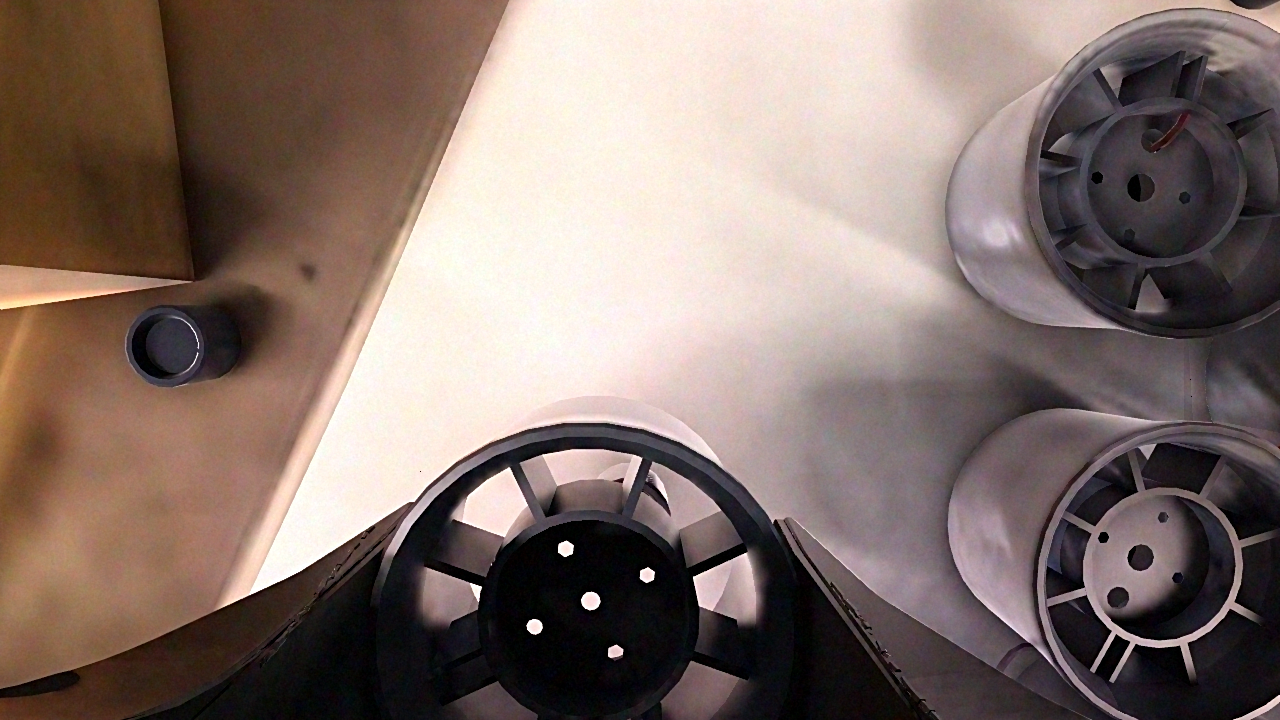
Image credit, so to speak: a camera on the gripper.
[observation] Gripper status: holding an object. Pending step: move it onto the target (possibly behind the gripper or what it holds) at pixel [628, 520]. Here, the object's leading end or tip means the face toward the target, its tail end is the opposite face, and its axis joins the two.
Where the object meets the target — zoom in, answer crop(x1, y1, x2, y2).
crop(380, 290, 800, 710)
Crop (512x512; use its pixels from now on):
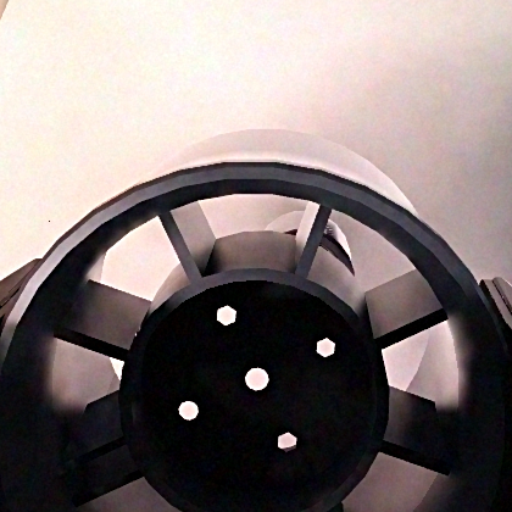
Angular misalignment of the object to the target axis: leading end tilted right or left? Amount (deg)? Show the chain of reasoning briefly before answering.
Leading end at (266, 302)
50 mm back along its center line: (250, 430)
If it were straight, that would be at (253, 421)
The difference has a component of 2.6 px left
At about 9.56 px/mm, that's 2.6 / 9.56 = 0.3 mm
Its tail end leans asin(0.3 / 50) = 0° that way
Answer: 0°
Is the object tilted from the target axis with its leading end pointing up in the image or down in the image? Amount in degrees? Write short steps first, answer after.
Leading end at (266, 302)
50 mm back along its center line: (250, 430)
If it were straight, that would be at (253, 421)
The difference has a component of 8.3 px down in the image
At about 9.36 px/mm, that's 8.3 / 9.36 = 0.9 mm
Its tail end leans asin(0.9 / 50) = 1° that way, so its leading end points up in the image
Answer: Up, 1°
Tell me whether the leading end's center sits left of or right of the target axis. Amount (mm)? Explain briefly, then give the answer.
Leading end at (266, 302), target at (303, 280)
Gap along the axis ≈ 25.6 mm
Pushed straight on, it lands at (270, 265)
Its miss has a component of 33.0 px left
Scale that way ≈ 5.85 px/mm
Offset = 33.0 / 5.85 = 5.6 mm
Answer: Left, 5.6 mm
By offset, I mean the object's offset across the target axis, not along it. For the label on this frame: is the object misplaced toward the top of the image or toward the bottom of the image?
Top
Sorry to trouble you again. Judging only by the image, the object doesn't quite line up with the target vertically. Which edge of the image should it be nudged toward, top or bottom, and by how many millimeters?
Bottom, 2.6 mm
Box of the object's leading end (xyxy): [90, 128, 441, 473]
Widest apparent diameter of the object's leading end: 352 px
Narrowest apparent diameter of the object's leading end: 343 px
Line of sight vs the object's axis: 15°
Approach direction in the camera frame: [-0.02, -0.06, 1.00]
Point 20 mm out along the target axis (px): (304, 310)
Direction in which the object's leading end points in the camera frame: [-0.01, -0.08, 1.00]
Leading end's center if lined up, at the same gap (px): (304, 320)
